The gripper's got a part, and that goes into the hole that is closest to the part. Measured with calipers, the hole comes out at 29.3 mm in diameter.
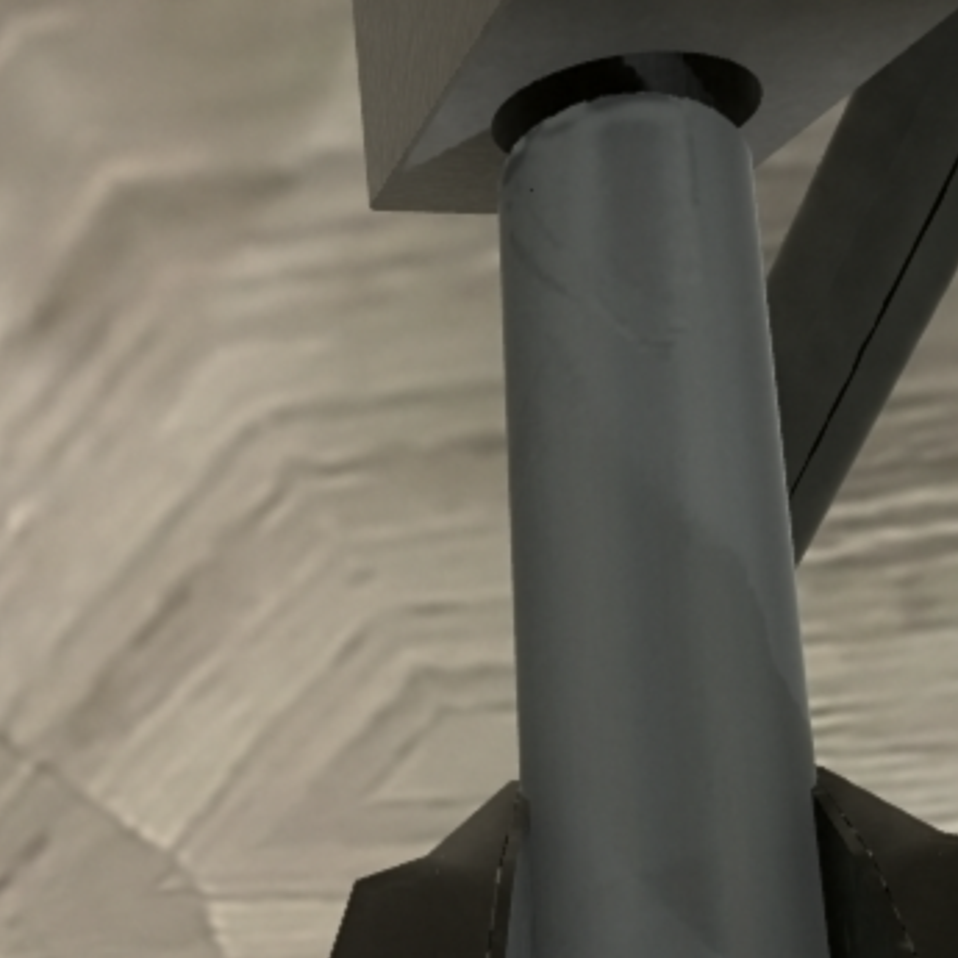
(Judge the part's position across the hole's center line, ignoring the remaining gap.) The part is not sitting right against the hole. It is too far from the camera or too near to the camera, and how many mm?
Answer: Too far from the camera, by 3 mm.
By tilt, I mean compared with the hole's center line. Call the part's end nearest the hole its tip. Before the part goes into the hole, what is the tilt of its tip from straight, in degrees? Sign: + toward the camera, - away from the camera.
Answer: -18°
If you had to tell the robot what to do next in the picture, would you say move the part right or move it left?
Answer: I'd say move it right.
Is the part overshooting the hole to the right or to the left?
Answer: left
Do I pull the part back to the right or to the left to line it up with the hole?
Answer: right
